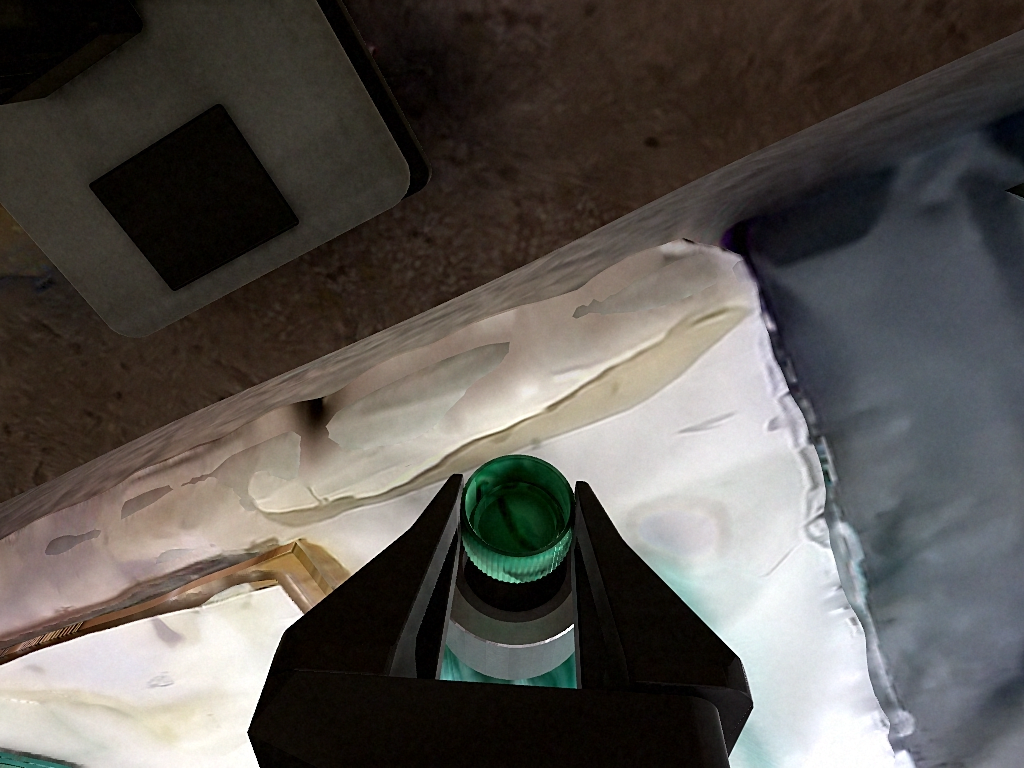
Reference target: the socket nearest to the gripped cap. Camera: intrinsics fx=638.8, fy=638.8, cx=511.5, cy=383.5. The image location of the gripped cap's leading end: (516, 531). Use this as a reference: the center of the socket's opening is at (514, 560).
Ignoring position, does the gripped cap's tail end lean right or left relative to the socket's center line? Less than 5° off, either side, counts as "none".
none
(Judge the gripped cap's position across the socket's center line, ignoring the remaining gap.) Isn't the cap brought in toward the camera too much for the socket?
Yes
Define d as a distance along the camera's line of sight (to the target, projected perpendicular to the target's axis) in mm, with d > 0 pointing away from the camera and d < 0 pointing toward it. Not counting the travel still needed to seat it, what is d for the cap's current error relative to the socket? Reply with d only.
-3
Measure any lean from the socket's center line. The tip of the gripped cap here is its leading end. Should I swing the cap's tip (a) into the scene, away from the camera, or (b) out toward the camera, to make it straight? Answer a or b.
b
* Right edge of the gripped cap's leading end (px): (571, 535)
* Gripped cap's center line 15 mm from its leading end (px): (517, 506)
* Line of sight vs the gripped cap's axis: 26°
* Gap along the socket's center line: 23 mm
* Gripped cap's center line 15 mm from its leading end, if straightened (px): (518, 502)
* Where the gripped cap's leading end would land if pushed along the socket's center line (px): (513, 569)
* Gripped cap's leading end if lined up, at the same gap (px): (517, 522)
